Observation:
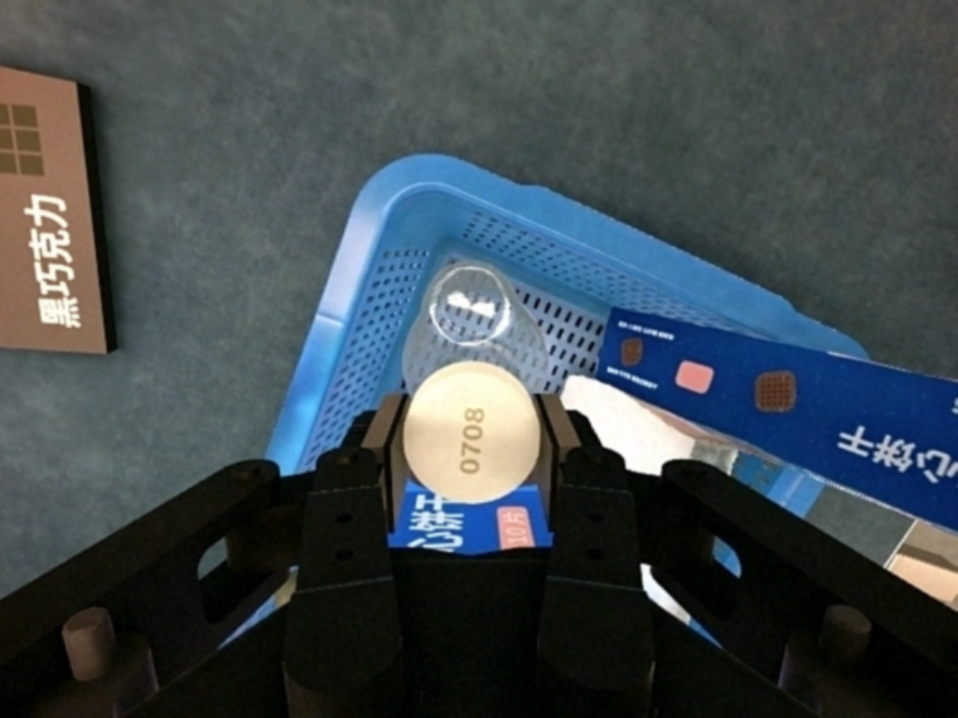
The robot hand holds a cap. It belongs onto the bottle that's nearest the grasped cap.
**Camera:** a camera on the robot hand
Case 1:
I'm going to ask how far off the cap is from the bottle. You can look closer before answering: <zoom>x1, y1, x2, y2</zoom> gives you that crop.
<zoom>390, 310, 590, 510</zoom>
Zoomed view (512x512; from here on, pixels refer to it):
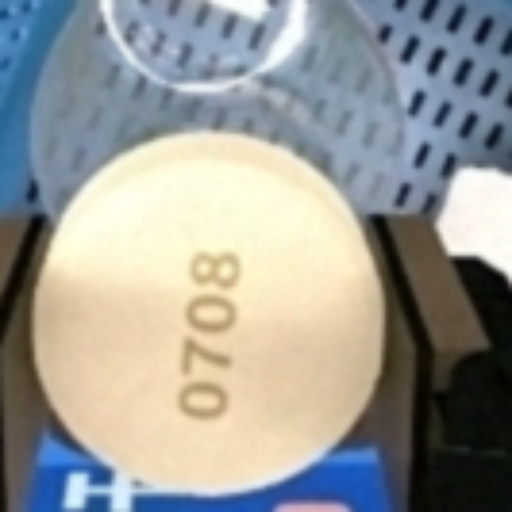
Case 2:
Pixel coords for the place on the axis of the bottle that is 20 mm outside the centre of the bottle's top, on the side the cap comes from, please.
(228, 267)
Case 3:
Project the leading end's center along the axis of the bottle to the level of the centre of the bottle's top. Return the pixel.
(205, 193)
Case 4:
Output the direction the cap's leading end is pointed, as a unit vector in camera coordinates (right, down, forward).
[-0.02, -0.20, 0.98]
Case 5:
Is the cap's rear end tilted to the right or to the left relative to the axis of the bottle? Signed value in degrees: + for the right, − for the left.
0
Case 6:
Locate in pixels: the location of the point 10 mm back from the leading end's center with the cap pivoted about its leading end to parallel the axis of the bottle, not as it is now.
(210, 321)
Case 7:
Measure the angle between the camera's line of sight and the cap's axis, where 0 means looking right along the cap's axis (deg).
18
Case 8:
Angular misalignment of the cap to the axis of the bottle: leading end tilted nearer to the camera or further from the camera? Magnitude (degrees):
4 degrees further
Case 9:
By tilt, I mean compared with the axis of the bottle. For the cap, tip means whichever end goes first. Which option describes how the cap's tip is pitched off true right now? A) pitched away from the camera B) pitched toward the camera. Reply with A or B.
A
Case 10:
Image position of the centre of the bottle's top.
(224, 213)
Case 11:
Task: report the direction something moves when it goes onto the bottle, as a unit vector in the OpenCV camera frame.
[-0.02, -0.27, 0.96]
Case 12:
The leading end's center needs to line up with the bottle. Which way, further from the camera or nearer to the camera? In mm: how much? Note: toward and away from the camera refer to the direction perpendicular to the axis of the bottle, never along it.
3 mm further
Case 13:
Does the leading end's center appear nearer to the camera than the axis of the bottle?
yes
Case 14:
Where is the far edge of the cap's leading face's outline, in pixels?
(216, 433)
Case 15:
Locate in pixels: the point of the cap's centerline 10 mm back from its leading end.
(209, 314)
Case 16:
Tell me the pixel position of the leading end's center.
(208, 284)
